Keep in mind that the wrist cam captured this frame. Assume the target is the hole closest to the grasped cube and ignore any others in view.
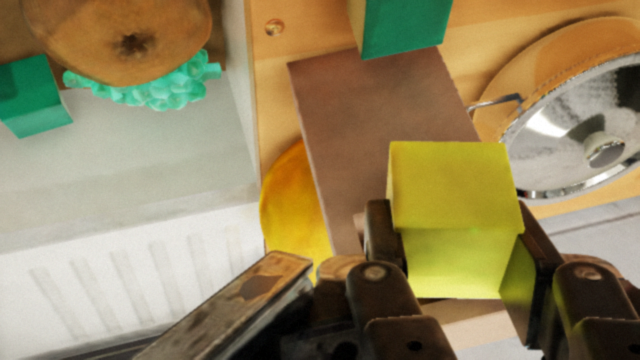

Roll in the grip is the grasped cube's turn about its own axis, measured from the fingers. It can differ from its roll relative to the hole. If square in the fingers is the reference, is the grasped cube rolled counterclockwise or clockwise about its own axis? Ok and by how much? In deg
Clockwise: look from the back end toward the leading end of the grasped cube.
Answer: 1° clockwise
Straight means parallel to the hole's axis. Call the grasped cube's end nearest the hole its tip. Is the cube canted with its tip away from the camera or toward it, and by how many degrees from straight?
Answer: Tip toward the camera, 9°
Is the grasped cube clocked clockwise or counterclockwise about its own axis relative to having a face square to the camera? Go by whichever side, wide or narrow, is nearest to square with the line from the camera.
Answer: counterclockwise
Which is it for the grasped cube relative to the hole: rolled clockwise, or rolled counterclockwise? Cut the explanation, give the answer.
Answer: clockwise
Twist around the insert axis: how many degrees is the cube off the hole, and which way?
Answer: 14°, clockwise
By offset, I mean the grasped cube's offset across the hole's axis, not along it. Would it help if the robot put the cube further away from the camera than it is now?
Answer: Yes
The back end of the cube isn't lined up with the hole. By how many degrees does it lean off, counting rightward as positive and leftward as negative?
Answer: +2°
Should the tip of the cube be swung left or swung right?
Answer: It should be swung right.
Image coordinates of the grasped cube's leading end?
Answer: (439, 254)
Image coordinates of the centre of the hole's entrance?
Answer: (422, 248)
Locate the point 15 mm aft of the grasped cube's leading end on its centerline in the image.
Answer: (446, 219)
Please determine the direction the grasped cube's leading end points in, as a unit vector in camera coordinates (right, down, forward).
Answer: [0.03, 0.68, 0.73]
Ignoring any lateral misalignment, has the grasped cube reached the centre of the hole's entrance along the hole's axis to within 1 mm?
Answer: no
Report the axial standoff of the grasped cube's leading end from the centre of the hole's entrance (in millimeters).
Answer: 7.8
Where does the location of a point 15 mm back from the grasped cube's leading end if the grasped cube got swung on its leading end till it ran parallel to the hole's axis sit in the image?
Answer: (443, 226)
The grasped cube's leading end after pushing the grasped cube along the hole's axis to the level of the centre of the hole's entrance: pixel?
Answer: (438, 266)
